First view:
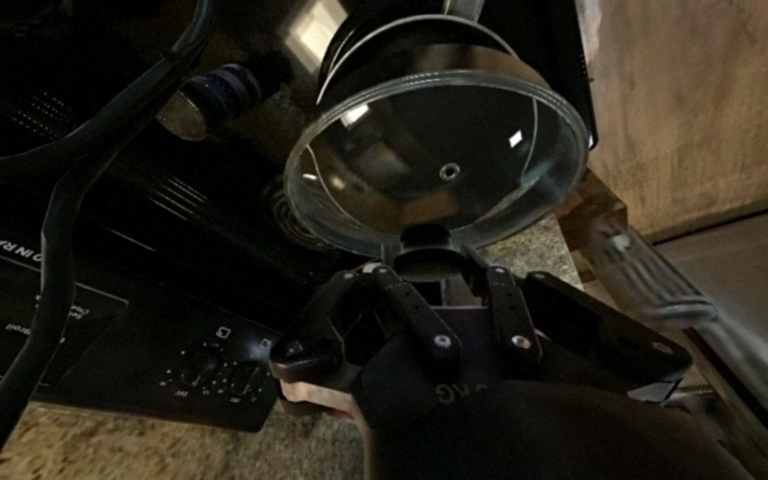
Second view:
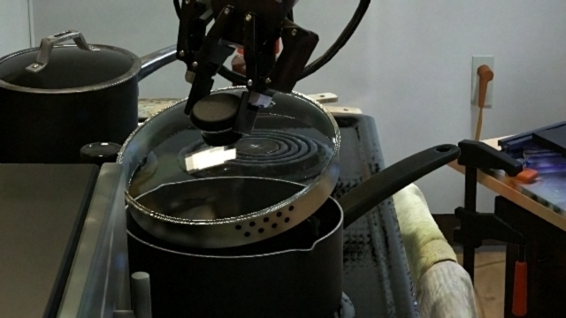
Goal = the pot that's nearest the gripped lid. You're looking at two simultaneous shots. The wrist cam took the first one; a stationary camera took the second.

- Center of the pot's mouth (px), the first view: (417, 163)
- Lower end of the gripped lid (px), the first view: (420, 183)
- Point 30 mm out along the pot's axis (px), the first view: (418, 179)
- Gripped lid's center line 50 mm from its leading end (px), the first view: (424, 235)
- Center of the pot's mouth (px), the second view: (232, 215)
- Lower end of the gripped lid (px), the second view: (232, 177)
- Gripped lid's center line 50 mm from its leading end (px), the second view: (223, 133)
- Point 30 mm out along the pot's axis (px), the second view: (231, 184)
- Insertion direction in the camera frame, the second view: [0.00, 0.94, 0.33]
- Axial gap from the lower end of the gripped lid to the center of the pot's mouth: 36.5 mm
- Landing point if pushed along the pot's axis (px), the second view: (233, 215)
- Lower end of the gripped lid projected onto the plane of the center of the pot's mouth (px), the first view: (418, 163)
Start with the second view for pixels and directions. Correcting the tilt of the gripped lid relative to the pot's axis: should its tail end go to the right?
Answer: Yes
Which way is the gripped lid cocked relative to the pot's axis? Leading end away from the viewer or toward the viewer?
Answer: Away
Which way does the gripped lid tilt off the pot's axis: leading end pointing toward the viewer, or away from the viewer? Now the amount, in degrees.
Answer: Away, 17 degrees
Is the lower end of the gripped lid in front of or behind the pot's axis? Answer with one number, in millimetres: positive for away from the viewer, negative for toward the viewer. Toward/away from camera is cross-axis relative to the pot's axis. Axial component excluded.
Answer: -0.4
